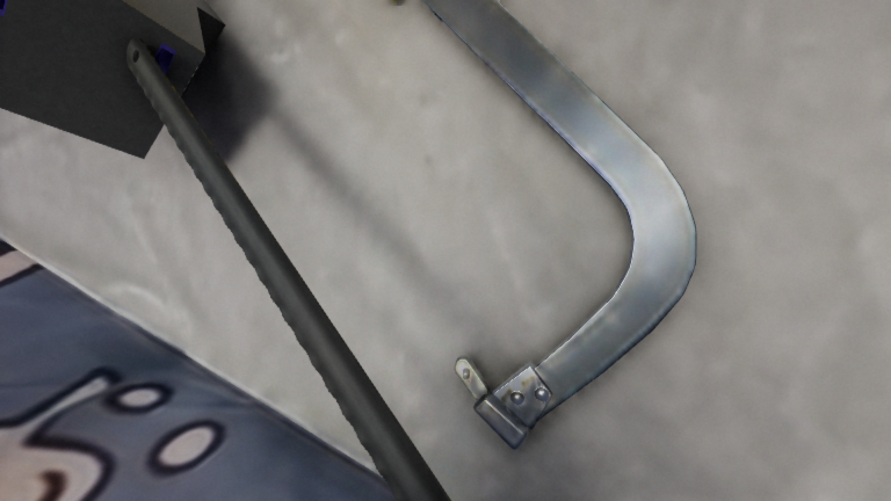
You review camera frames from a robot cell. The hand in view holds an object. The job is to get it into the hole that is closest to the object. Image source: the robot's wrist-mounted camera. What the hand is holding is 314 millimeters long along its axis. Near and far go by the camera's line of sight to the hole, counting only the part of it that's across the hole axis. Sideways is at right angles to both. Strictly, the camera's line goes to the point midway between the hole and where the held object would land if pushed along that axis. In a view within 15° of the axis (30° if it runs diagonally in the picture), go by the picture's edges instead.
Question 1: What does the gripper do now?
Swing the object's rear end 17° to the left and 3° nearer to the camera, pivoting on its leading end. Move the object 8 mm to the right and 5 mm further from the camera. Then slide it straight in.

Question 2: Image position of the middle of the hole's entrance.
(160, 69)

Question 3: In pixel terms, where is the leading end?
(129, 45)

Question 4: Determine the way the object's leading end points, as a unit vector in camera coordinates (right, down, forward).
[-0.63, -0.73, 0.28]

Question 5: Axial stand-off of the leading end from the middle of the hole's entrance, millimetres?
1 mm

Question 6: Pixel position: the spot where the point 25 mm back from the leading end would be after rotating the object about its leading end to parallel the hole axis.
(124, 77)

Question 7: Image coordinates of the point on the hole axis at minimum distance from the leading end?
(160, 70)

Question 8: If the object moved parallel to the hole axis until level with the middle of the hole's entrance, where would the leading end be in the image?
(130, 43)
